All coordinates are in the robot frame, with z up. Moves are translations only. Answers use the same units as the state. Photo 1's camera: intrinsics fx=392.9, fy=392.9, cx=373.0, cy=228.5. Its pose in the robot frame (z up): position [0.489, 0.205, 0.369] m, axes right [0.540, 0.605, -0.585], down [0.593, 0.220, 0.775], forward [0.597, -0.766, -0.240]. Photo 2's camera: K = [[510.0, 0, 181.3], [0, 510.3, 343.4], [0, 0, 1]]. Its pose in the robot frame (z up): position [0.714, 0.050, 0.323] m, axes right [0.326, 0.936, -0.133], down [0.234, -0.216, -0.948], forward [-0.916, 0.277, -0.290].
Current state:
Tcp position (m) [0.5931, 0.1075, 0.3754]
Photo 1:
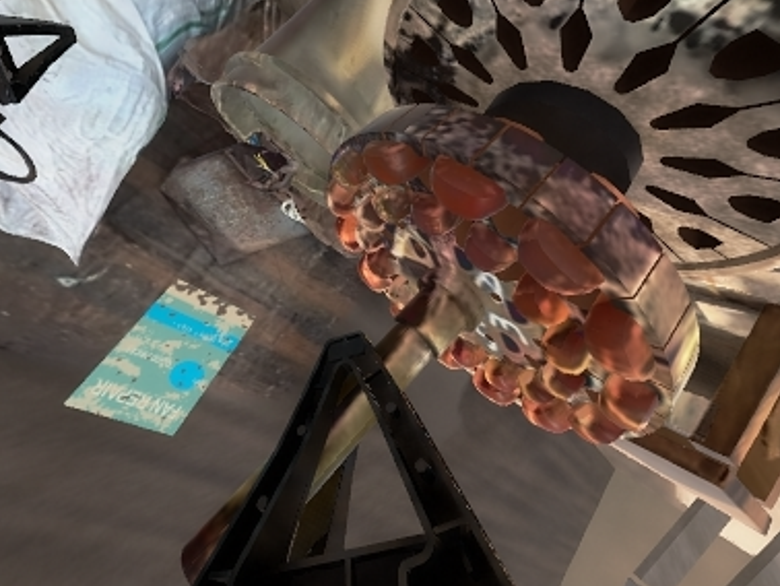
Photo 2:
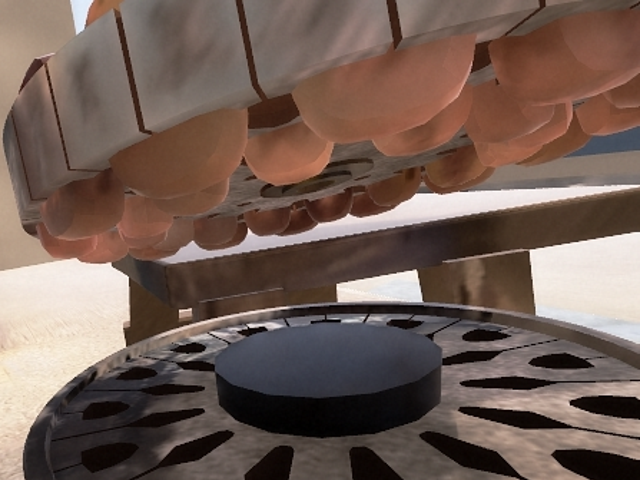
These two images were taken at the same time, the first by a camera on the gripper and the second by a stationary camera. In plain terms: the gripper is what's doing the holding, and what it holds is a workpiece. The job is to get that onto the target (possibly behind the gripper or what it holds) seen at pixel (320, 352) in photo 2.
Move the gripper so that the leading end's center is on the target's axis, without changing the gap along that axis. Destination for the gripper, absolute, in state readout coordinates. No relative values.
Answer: [0.5830, 0.1119, 0.3754]
